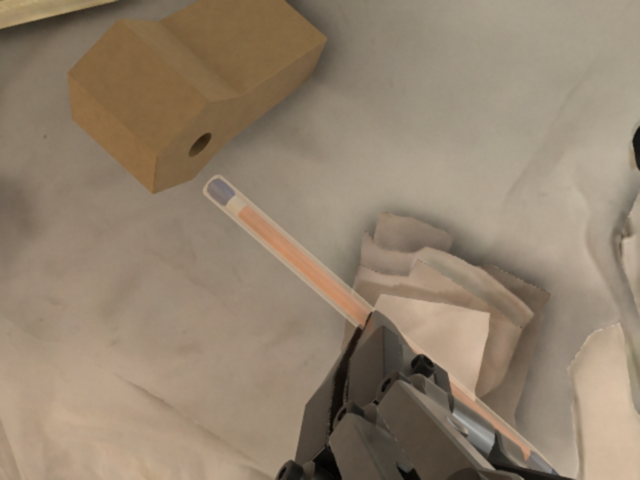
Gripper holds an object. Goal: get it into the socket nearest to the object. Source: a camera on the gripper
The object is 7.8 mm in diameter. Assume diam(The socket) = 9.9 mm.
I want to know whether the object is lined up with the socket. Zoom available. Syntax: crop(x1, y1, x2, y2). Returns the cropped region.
crop(90, 80, 270, 260)
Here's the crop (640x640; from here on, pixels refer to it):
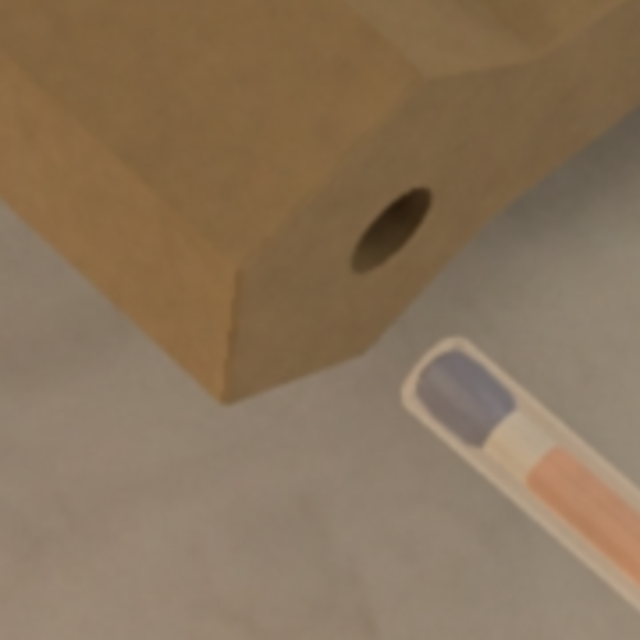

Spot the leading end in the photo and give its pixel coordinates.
(428, 366)

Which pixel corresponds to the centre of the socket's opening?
(391, 230)

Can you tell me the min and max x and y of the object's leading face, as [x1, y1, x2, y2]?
[396, 331, 459, 401]

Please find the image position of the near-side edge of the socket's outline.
(377, 216)

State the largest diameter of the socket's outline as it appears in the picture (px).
113 px

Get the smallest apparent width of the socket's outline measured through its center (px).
39 px

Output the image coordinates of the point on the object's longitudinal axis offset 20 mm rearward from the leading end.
(602, 517)

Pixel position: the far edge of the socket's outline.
(404, 244)

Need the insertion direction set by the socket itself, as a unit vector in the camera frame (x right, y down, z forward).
[-0.74, -0.67, 0.07]

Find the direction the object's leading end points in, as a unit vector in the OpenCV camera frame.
[-0.76, -0.65, 0.06]

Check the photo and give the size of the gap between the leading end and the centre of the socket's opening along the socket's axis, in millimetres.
11.1 mm

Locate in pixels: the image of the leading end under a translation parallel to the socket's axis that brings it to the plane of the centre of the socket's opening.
(335, 281)

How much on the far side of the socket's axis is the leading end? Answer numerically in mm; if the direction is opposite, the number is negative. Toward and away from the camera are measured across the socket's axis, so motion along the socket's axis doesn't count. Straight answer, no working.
-1.6
